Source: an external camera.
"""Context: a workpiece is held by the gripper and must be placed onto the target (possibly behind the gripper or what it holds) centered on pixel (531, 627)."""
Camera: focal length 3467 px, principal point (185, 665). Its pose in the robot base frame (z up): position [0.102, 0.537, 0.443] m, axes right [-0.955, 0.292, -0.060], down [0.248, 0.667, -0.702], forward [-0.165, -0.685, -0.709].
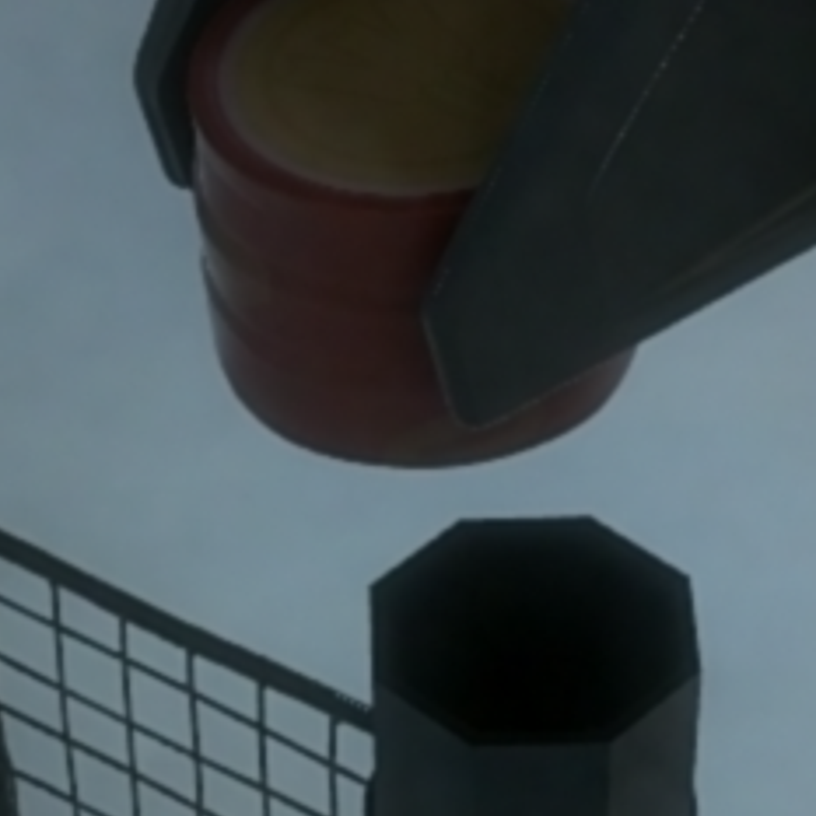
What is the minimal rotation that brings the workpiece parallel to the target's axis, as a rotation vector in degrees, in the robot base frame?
[2, -2, 0]
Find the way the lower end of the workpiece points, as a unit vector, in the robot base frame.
[-0.03, -0.03, -1.00]
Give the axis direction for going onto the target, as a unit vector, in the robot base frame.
[0.00, 0.00, -1.00]
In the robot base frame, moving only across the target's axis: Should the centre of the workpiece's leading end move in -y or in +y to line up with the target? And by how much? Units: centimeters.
0.7 cm +y
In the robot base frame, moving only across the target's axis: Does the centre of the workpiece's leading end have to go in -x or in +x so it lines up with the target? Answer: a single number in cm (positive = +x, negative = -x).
-0.6
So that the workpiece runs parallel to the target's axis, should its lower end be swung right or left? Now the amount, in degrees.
1° left
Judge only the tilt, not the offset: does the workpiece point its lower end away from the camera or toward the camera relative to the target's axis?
away
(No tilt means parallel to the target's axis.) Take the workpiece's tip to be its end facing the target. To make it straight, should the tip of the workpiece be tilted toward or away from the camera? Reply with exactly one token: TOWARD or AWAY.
TOWARD
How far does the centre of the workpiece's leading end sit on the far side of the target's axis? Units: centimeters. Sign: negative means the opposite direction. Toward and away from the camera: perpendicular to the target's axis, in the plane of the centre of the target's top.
0.4
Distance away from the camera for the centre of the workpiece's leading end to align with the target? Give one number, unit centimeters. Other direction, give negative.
-0.4
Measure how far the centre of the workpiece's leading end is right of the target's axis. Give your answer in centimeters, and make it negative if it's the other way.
-0.8
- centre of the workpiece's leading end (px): (428, 334)
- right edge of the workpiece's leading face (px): (647, 329)
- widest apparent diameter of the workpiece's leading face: 431 px
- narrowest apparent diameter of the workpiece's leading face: 289 px
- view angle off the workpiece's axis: 48°
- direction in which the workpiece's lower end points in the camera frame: [0.08, 0.68, 0.73]
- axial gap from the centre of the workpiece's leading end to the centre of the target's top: 2.6 cm
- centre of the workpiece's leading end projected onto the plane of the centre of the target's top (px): (432, 590)
